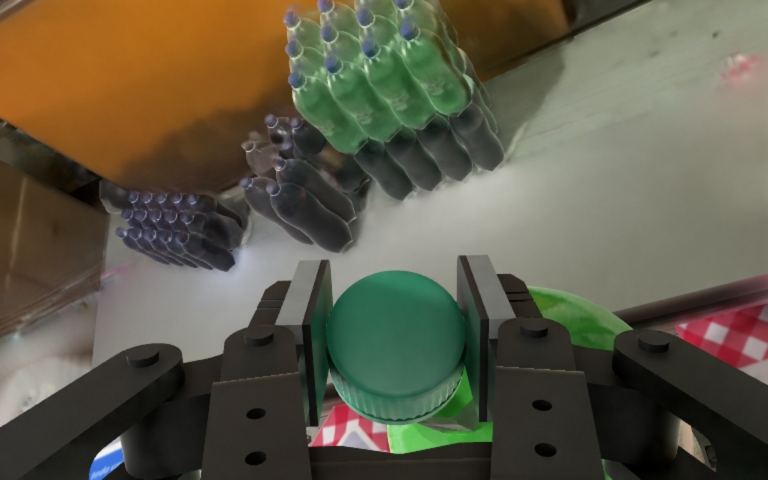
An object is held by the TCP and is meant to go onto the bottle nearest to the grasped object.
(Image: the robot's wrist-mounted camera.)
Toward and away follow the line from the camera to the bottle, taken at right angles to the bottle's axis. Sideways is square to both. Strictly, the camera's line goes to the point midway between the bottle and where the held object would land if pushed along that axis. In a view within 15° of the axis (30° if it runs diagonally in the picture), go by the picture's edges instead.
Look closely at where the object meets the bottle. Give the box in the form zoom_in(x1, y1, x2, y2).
zoom_in(290, 210, 560, 480)
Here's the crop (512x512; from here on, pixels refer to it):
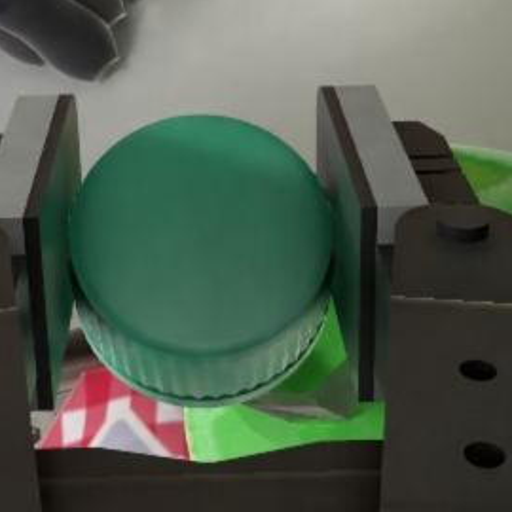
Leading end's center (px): (202, 281)
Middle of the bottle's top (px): (281, 308)
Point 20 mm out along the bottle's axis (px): (218, 271)
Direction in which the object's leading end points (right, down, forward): [0.03, 0.53, 0.85]
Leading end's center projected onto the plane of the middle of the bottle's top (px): (241, 302)
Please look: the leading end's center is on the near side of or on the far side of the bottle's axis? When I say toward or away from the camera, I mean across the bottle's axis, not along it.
Far side
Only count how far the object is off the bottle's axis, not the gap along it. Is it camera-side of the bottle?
No.
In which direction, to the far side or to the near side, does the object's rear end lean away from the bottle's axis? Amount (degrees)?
17 degrees to the near side
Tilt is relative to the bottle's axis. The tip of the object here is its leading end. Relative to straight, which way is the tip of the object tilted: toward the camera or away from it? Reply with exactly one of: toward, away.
away
